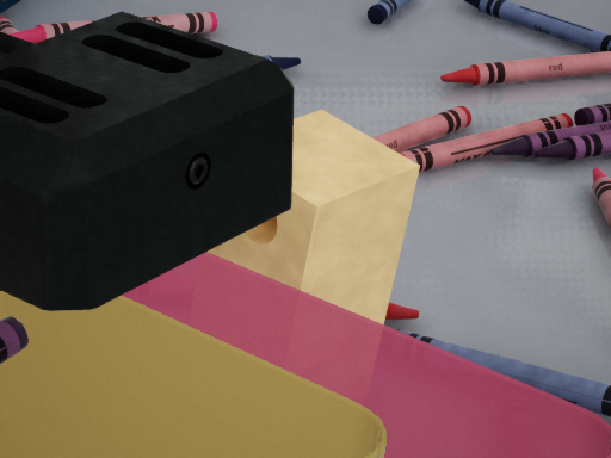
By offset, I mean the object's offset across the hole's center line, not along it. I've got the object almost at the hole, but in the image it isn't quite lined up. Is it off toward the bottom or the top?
bottom
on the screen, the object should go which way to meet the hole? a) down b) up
b
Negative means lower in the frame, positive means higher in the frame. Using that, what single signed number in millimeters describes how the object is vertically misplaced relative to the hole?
-4 mm
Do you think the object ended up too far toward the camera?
No
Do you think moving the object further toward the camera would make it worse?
No
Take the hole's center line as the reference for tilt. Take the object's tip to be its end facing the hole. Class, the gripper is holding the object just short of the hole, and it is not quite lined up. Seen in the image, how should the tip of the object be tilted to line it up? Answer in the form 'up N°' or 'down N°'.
down 9°
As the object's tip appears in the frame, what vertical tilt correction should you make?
Tip tilted down
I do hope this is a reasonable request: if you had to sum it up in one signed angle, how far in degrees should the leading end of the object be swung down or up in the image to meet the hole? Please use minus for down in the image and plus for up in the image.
-9°
